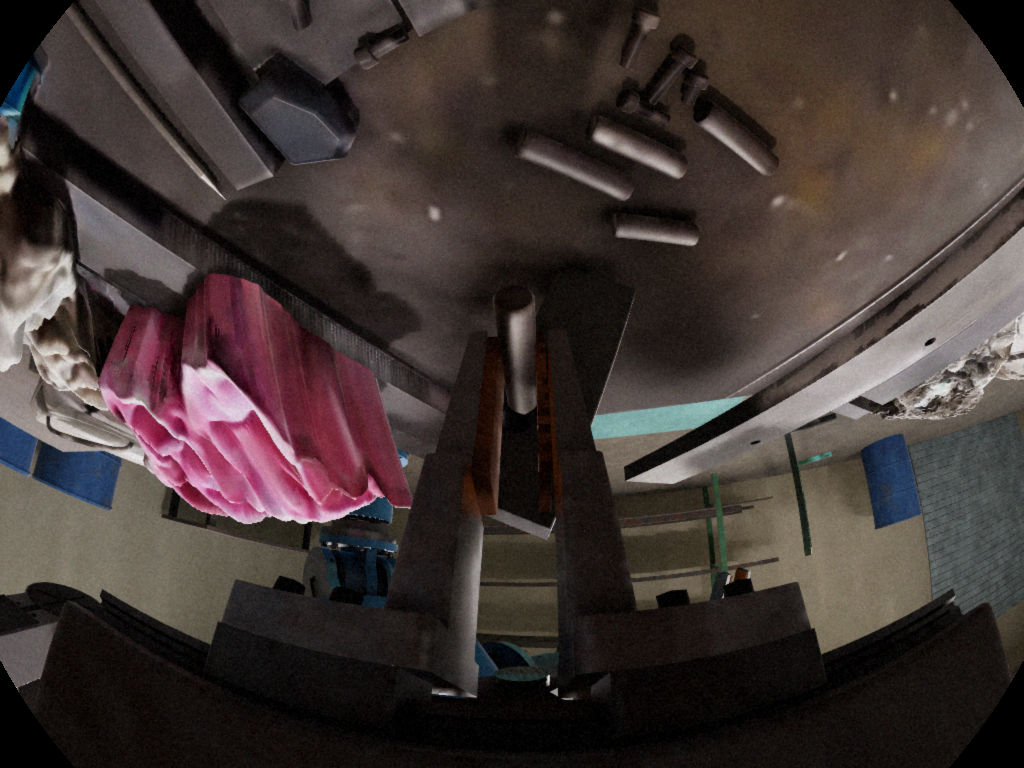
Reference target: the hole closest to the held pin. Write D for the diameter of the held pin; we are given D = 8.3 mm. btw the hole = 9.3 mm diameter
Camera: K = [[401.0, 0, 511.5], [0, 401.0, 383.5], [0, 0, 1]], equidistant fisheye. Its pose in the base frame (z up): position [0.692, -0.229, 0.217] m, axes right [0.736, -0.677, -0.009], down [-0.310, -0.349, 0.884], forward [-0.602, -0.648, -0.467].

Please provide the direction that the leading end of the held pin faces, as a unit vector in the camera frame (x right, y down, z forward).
[0.07, 0.57, 0.82]

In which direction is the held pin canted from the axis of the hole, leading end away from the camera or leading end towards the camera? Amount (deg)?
Towards, 7°

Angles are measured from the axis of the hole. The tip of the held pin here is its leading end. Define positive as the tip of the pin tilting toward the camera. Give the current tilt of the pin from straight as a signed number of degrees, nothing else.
7

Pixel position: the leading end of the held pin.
(523, 410)

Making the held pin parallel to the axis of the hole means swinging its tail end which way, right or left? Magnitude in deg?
Right, 1°

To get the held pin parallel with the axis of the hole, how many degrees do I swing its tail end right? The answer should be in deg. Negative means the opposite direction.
1

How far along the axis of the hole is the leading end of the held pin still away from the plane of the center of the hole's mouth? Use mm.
4.8 mm

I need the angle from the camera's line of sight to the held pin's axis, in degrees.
31°

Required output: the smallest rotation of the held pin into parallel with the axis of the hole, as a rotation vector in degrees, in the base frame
[5, -4, -1]

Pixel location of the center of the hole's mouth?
(517, 417)

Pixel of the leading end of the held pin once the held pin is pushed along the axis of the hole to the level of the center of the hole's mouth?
(524, 417)

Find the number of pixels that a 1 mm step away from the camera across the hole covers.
3.1

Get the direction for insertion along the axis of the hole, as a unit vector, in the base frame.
[-0.64, -0.77, 0.00]

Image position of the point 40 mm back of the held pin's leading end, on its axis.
(514, 310)

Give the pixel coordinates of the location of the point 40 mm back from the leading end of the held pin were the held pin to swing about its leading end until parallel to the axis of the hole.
(518, 328)
